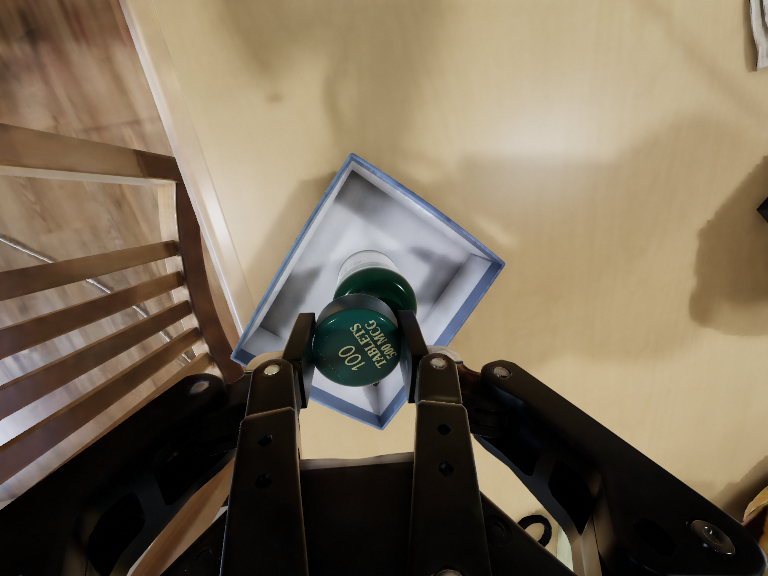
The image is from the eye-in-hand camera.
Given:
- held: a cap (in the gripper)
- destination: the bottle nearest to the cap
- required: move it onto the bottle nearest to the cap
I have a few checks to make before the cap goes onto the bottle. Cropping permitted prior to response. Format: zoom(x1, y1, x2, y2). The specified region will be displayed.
zoom(280, 200, 480, 400)
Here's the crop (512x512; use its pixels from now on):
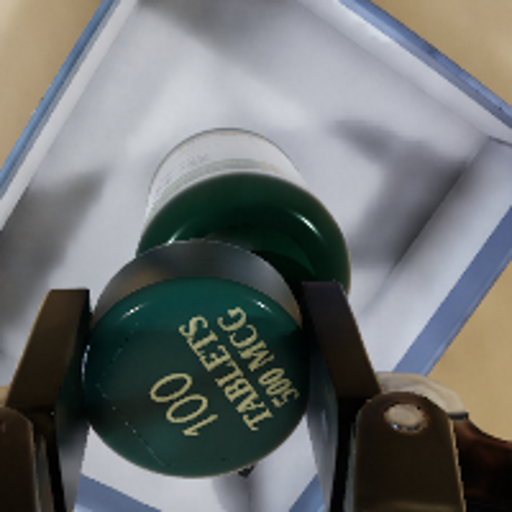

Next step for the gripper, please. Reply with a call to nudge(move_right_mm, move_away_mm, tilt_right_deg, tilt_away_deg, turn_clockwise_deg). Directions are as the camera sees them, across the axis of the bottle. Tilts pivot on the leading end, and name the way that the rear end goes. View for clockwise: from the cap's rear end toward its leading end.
nudge(10.9, 1.7, 2, -6, 0)

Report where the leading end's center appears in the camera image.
[197, 334]

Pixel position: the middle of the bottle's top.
[253, 325]

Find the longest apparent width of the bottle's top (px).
159

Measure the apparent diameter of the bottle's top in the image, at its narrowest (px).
145

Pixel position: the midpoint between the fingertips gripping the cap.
[197, 330]

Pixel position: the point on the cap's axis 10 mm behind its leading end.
[197, 363]

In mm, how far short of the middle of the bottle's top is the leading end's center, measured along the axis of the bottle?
5 mm

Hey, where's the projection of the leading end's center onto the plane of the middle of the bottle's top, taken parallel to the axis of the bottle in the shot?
[197, 325]

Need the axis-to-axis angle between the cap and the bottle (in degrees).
7
